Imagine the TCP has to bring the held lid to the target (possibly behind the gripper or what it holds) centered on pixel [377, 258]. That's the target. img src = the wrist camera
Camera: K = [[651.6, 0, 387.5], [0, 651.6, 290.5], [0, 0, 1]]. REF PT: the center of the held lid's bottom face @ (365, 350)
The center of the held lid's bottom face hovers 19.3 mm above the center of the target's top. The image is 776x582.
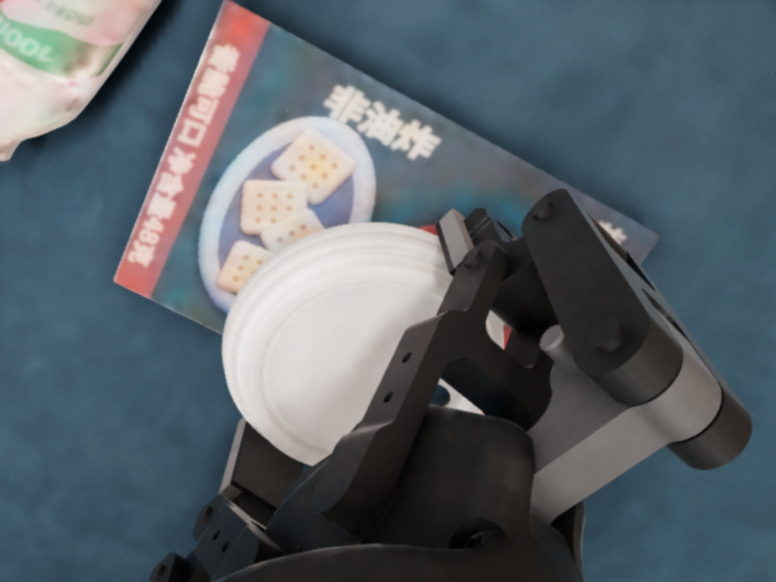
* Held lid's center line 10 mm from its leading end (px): (369, 370)
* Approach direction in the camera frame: [0.04, -0.27, 0.96]
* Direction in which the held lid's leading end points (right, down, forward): [-0.14, -0.50, 0.85]
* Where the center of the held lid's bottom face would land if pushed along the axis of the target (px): (370, 328)

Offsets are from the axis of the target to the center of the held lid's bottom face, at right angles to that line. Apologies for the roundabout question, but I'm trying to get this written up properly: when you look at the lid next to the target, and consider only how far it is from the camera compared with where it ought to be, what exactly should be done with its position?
Move it closer to the camera

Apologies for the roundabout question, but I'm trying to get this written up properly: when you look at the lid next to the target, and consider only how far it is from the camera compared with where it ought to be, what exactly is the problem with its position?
It's too far from the camera

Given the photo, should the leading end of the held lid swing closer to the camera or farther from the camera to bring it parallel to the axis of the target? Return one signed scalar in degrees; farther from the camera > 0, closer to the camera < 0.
12

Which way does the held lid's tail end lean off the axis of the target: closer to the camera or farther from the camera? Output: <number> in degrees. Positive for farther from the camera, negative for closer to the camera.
12
